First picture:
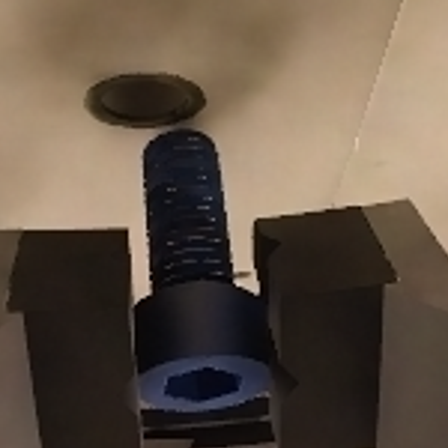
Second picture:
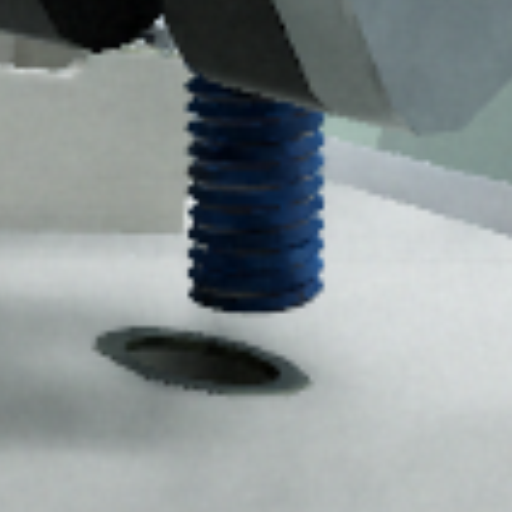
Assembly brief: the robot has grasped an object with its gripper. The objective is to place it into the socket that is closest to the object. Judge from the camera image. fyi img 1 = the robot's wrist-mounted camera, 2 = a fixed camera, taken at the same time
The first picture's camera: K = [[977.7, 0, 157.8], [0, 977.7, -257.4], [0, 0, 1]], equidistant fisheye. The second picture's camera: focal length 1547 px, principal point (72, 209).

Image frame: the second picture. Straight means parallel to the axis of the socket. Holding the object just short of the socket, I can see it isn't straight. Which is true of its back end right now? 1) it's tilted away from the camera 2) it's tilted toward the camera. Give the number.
2
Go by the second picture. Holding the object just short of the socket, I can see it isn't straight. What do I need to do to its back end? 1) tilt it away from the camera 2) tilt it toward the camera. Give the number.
1
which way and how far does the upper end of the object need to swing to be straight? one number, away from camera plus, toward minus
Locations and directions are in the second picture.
+8°
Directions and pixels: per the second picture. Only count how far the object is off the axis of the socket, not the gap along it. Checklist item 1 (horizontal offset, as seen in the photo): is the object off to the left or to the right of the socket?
Right
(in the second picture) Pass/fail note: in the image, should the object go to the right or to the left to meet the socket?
To the left
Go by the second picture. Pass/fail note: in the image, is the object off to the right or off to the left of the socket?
Off to the right
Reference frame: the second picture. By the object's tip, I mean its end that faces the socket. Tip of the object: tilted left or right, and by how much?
Right by 10°
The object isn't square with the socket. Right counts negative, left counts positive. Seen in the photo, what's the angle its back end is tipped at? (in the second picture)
10°
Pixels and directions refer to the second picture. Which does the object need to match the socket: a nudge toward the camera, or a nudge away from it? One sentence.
It needs a nudge toward the camera.
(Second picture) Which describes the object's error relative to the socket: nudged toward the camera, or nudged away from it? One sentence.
It's nudged away from the camera.
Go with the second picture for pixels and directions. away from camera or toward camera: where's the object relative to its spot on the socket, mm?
away from camera, 7.1 mm
